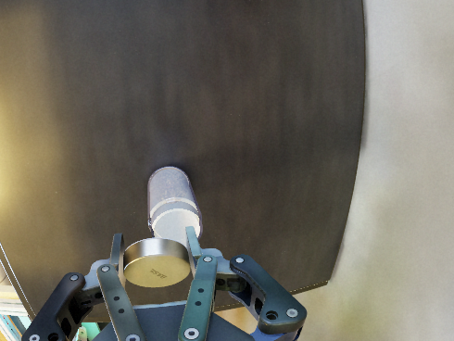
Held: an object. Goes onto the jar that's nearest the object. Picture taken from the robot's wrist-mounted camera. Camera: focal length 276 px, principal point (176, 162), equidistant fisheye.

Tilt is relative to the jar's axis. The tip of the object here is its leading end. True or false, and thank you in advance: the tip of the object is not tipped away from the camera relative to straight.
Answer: True
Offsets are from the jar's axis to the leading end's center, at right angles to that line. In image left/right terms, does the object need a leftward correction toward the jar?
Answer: No
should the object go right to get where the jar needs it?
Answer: yes
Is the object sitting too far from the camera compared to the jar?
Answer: Yes
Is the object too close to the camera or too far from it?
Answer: Too far
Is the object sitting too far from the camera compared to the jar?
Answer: Yes
